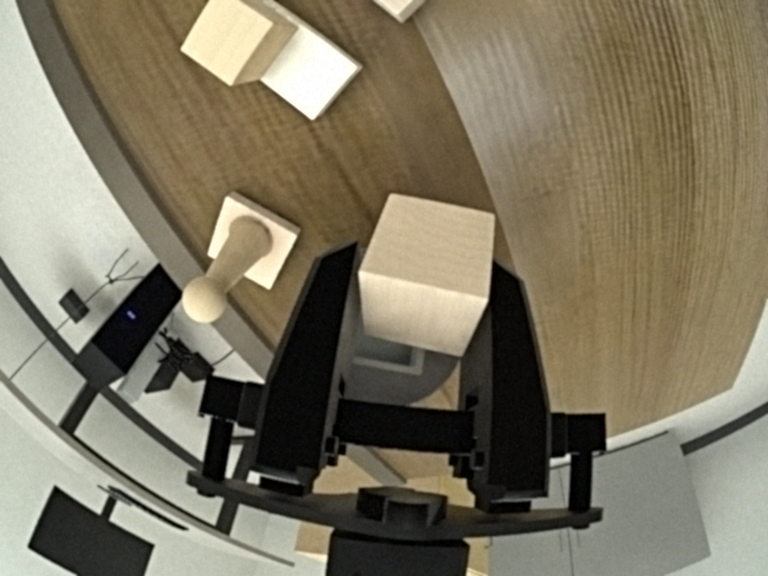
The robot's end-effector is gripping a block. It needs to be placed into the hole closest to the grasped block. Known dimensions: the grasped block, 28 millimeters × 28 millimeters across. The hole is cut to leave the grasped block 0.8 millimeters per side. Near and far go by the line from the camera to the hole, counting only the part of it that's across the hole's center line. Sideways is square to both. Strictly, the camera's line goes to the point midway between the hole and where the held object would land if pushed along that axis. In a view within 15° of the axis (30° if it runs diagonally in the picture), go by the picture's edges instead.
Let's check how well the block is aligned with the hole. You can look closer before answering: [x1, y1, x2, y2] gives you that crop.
[290, 180, 550, 440]
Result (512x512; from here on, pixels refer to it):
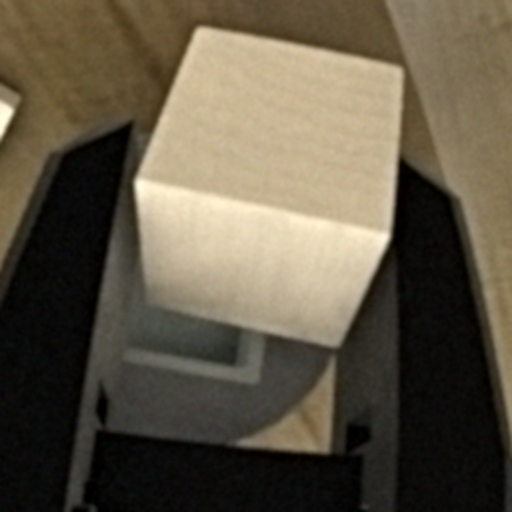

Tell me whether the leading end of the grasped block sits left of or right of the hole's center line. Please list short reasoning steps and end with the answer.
Leading end at (261, 246), hole at (181, 279)
Gap along the axis ≈ 29.1 mm
Pushed straight in, it lands at (232, 300)
Its miss has a component of 55.4 px right
Scale that way ≈ 5.28 px/mm
Offset = 55.4 / 5.28 = 10.5 mm
Final answer: right

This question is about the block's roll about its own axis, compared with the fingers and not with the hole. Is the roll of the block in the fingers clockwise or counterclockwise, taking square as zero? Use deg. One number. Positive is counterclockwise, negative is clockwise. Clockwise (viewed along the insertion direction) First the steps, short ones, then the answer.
Across its leading end, its midline runs from (171, 226) to (352, 266)
Square in the fingers, that would run from (168, 237) to (353, 254)
So it's rolled about 9° clockwise
Final answer: -9

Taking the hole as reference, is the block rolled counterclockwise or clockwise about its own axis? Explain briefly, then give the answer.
Across its leading end, its midline runs from (171, 226) to (352, 266)
Matched to the hole, that would run from (169, 233) to (353, 258)
So it's rolled about 6° clockwise
Final answer: clockwise

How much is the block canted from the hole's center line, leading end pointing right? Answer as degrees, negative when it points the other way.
+8

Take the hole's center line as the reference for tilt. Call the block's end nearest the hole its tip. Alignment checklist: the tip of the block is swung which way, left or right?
right

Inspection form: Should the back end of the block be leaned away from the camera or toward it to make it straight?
The back end should be leaned 10° toward the camera.

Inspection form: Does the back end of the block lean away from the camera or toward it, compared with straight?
The back end leans 10° away from the camera.
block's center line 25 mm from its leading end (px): (280, 133)
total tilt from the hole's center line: 13°
